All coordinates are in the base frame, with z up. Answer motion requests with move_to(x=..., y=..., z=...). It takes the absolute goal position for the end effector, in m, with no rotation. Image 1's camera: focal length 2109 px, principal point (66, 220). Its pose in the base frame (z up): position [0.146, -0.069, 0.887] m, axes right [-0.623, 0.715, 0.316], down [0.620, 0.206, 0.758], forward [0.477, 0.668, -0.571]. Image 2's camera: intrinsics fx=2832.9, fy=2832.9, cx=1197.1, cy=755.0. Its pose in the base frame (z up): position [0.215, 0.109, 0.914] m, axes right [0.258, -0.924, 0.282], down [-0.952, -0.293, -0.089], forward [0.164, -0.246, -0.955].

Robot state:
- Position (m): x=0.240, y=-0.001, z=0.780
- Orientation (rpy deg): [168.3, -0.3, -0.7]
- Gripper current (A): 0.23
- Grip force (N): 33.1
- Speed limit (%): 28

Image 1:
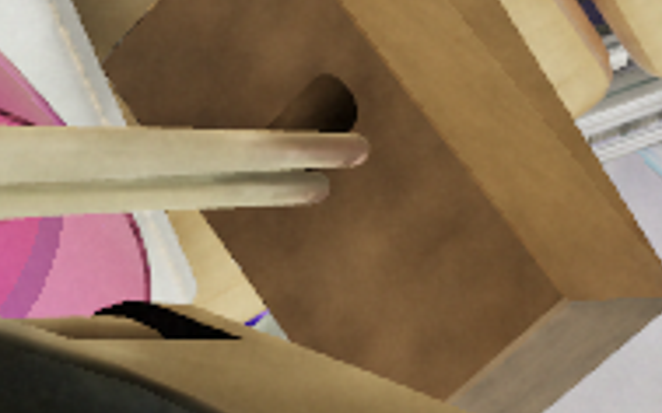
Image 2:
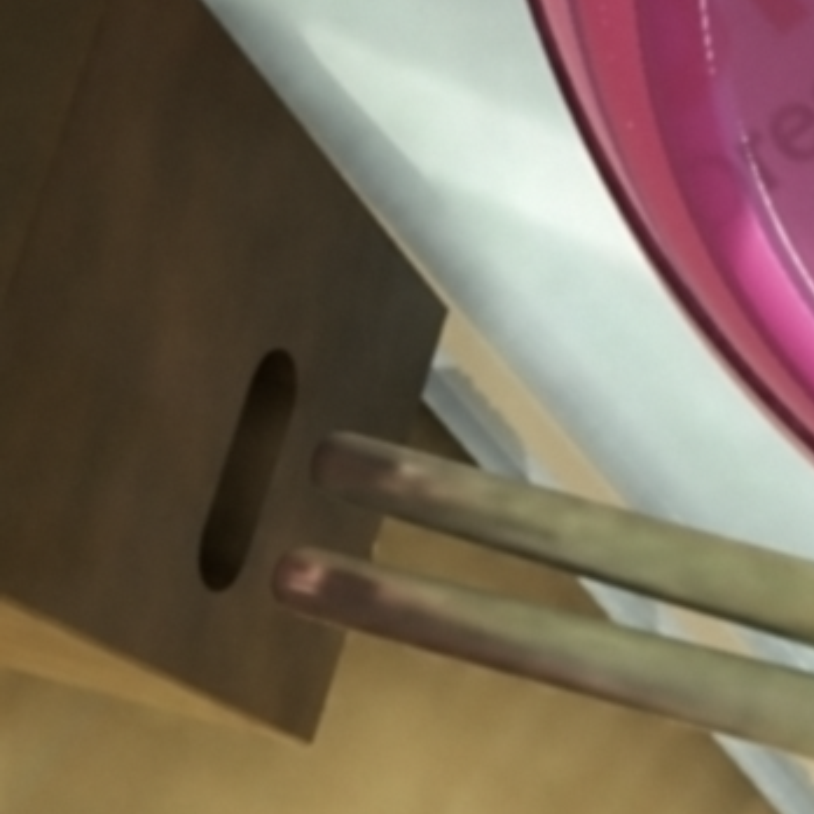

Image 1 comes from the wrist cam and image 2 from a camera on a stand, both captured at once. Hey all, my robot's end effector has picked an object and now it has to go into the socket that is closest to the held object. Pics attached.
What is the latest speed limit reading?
28%
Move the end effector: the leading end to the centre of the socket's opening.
move_to(x=0.243, y=0.003, z=0.769)
